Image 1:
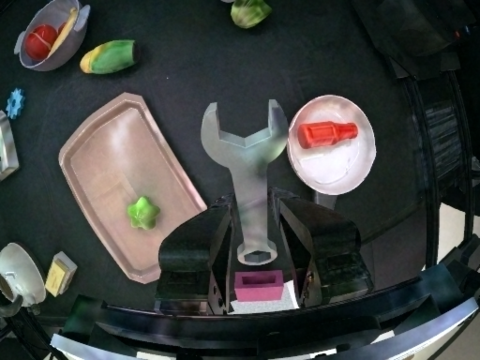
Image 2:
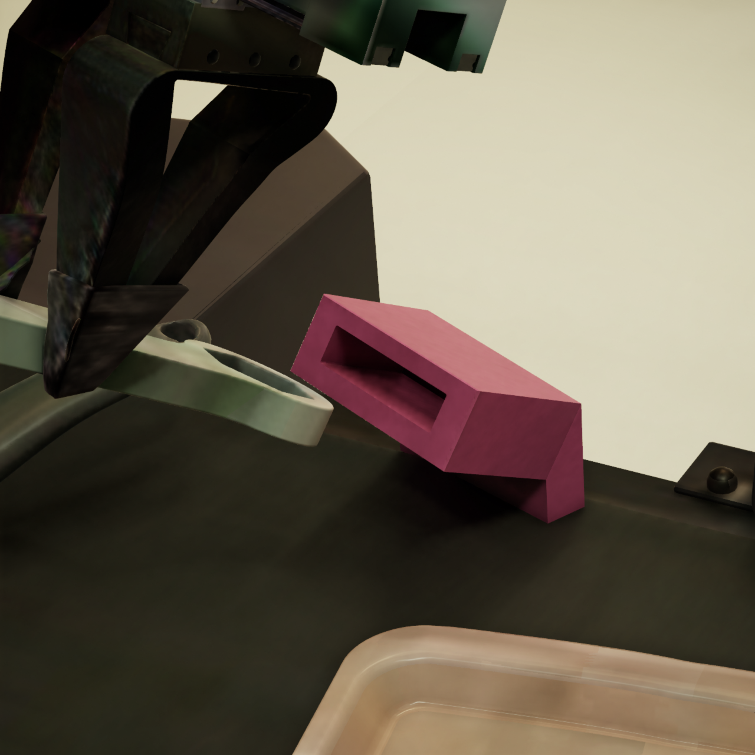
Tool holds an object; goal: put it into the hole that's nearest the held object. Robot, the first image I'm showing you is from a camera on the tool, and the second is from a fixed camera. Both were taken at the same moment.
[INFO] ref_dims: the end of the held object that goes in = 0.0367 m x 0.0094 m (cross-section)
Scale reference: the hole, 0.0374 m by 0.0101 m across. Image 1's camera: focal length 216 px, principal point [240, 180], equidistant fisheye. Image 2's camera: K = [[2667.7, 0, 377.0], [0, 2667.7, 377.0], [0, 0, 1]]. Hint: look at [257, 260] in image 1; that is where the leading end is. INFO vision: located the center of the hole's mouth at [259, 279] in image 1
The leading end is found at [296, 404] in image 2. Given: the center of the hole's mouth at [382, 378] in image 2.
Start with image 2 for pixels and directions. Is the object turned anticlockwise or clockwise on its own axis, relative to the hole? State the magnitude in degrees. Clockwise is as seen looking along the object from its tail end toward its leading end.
Anticlockwise, 3°
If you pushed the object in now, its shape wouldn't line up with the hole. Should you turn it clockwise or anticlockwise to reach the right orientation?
Turn it clockwise.
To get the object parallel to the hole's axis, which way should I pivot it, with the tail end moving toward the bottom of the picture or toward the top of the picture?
Down
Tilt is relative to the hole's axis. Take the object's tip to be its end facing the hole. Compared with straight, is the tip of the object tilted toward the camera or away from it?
The tip is tilted 4° away from the camera.
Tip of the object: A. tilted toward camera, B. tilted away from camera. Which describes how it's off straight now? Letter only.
B
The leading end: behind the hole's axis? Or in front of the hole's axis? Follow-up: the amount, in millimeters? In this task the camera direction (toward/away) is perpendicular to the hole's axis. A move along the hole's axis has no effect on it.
Behind, 2.5 mm
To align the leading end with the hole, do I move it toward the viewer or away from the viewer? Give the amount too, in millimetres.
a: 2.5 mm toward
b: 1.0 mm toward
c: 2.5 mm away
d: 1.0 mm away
a
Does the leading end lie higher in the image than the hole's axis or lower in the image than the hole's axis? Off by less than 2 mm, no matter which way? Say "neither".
Lower
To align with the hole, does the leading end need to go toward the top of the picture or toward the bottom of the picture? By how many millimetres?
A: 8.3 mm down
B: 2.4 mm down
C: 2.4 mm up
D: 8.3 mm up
D
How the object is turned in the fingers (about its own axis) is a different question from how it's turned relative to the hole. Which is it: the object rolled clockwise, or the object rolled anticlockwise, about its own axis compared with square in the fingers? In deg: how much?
Anticlockwise, 1°
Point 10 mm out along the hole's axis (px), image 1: [259, 276]
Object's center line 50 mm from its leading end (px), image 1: [255, 235]
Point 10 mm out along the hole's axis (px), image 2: [356, 375]
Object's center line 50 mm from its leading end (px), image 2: [164, 370]
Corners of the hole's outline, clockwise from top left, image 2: [336, 324], [446, 394], [429, 433], [319, 362]
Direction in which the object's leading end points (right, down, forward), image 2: [0.54, 0.15, 0.83]
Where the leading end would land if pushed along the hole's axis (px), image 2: [369, 412]
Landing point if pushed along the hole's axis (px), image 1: [258, 273]
